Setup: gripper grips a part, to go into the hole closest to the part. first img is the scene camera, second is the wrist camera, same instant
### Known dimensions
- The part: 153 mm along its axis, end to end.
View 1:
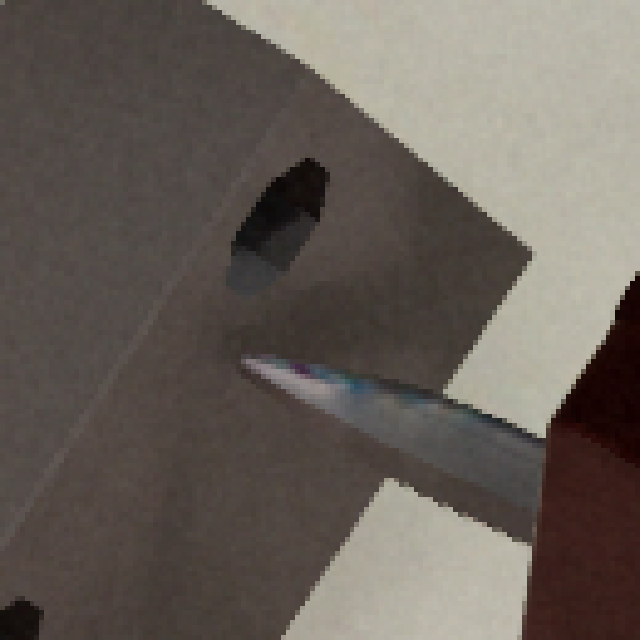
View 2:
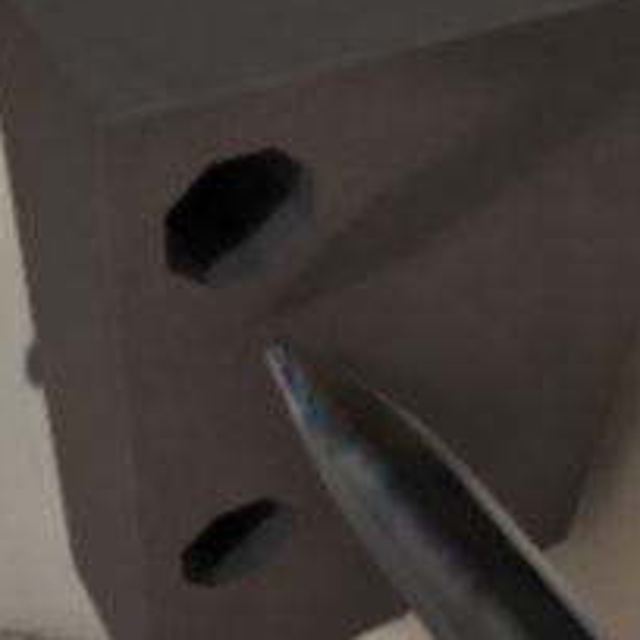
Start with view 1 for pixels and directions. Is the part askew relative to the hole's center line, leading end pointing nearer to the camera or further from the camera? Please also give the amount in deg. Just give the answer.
nearer, 1°

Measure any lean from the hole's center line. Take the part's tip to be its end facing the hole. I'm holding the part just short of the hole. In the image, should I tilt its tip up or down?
Up
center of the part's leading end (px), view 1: (241, 361)
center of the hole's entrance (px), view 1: (277, 228)
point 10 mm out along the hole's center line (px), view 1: (386, 297)
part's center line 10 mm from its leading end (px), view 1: (360, 414)
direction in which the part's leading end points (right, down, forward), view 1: [-0.82, -0.39, 0.42]
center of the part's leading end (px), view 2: (273, 341)
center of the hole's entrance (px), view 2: (242, 221)
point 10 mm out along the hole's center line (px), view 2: (312, 315)
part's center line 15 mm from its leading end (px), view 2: (382, 466)
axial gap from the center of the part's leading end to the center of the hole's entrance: 3 mm
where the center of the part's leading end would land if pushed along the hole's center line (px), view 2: (255, 315)
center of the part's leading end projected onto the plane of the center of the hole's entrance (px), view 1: (210, 342)

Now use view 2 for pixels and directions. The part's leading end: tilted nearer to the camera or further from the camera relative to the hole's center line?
further

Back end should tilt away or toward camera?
away
